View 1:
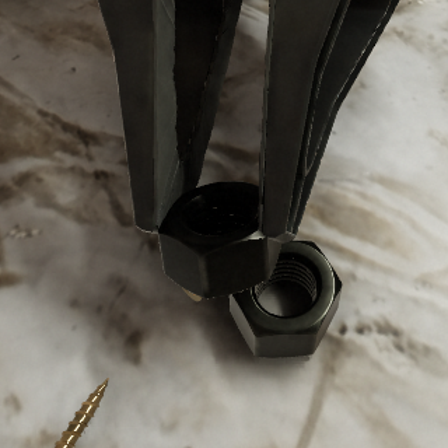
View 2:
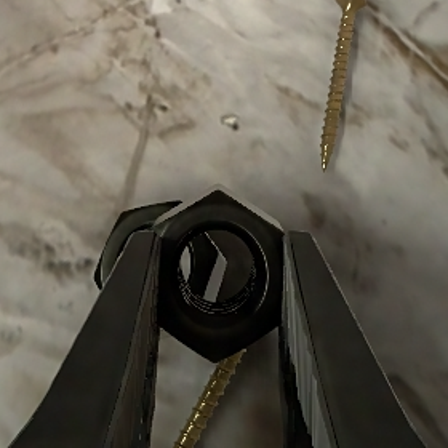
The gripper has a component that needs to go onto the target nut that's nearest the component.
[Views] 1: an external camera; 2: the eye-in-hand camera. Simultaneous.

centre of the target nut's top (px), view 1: (287, 283)
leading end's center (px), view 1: (226, 259)
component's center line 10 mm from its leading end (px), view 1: (221, 218)
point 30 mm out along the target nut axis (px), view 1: (292, 203)
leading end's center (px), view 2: (217, 257)
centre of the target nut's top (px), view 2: (154, 264)
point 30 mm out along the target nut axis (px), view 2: (104, 227)
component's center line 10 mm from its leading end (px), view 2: (216, 272)
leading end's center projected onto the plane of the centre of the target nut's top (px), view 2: (222, 264)
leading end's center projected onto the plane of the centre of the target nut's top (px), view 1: (226, 275)

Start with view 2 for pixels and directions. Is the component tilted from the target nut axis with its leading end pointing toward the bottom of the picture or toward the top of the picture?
up

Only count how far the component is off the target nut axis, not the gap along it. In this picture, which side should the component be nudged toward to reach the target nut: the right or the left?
It should be nudged toward the left.

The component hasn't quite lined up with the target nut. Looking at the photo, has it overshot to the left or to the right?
It has overshot to the right.

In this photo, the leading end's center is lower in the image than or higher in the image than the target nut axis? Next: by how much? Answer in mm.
lower, 0.4 mm

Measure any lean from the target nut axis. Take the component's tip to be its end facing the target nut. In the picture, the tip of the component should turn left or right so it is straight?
right

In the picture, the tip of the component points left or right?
left
